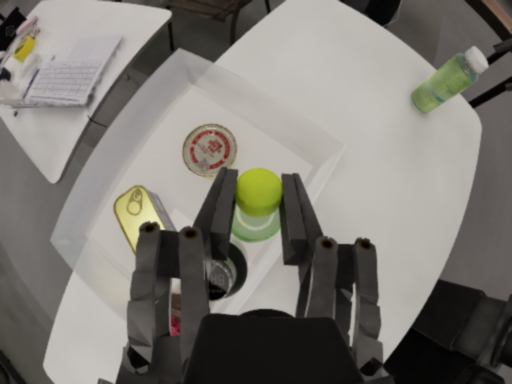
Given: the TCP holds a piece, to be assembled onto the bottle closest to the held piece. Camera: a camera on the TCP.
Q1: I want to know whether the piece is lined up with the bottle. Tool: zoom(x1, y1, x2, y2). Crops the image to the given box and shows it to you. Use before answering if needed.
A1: zoom(190, 150, 290, 250)
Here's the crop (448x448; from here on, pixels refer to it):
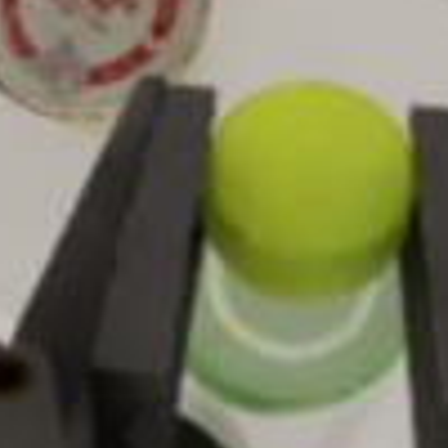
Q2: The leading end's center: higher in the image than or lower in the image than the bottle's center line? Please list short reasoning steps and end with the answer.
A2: Leading end at (305, 209), bottle at (295, 269)
Gap along the axis ≈ 18.7 mm
Pushed straight on, it lands at (301, 220)
Its miss has a component of 49.3 px up in the image
Scale that way ≈ 6.0 px/mm
Offset = 49.3 / 6.0 = 8.2 mm
Final answer: Higher
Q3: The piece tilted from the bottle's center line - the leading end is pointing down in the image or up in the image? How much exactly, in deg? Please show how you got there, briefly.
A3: Leading end at (305, 209)
10 mm back along its center line: (310, 175)
If it were straight, that would be at (307, 202)
The difference has a component of 28.1 px up in the image
At about 7.14 px/mm, that's 28.1 / 7.14 = 3.9 mm
Its top leans asin(3.9 / 10) = 23° that way, so its leading end points down in the image
Final answer: Down, 23 degrees
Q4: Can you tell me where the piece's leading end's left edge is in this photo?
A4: (202, 207)
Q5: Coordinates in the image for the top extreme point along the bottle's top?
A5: (295, 192)
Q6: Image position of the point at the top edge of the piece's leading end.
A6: (302, 123)
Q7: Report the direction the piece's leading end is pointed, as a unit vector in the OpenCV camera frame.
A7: [-0.06, 0.50, 0.86]
